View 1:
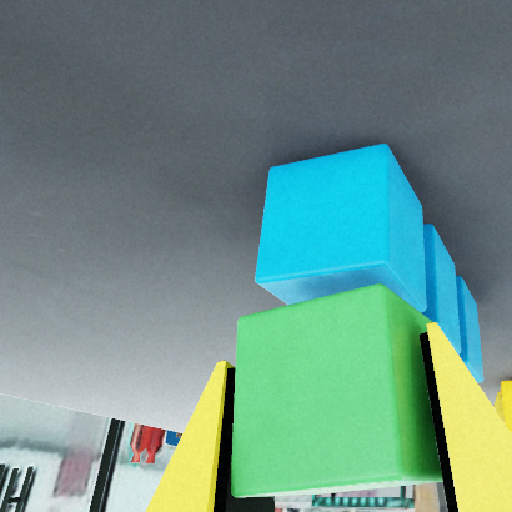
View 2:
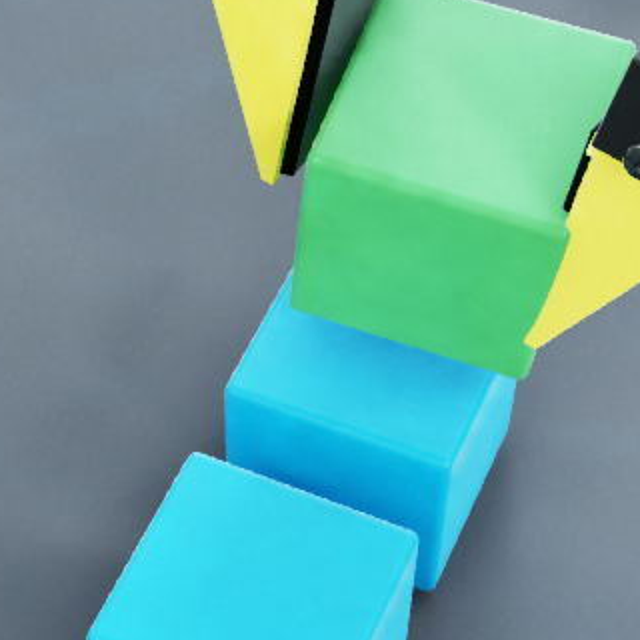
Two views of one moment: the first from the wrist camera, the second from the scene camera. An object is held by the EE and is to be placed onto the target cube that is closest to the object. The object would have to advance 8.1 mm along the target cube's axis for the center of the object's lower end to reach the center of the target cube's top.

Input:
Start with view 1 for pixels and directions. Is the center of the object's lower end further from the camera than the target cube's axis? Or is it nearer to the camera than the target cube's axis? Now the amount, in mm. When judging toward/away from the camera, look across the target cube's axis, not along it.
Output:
Nearer, 10.3 mm
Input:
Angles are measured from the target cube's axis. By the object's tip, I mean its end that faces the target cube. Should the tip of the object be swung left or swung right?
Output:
It should be swung right.
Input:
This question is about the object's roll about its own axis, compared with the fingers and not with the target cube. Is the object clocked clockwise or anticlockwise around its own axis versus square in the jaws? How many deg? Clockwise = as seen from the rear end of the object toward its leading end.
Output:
Anticlockwise, 12°
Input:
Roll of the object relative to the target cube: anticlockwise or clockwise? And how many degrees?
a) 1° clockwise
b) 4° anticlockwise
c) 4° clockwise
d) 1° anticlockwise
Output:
b
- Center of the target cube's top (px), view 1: (345, 299)
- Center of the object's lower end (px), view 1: (343, 319)
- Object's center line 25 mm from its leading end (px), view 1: (351, 457)
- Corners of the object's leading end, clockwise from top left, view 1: (235, 315), (382, 280), (437, 322), (314, 347)
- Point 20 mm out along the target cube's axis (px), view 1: (342, 392)
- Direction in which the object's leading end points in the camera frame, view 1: [-0.08, -0.87, 0.49]
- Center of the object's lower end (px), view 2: (439, 254)
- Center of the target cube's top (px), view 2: (378, 340)
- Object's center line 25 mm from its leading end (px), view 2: (468, 125)
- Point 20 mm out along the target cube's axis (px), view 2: (387, 236)
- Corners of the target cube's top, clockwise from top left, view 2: (314, 222), (535, 291), (450, 470), (220, 389)
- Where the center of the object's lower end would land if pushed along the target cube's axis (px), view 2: (434, 296)
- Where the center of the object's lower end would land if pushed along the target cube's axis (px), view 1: (344, 281)
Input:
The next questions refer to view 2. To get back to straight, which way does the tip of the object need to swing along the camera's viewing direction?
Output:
Toward the camera
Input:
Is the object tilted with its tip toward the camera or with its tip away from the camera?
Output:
It's tilted 4° with its tip away from the camera.
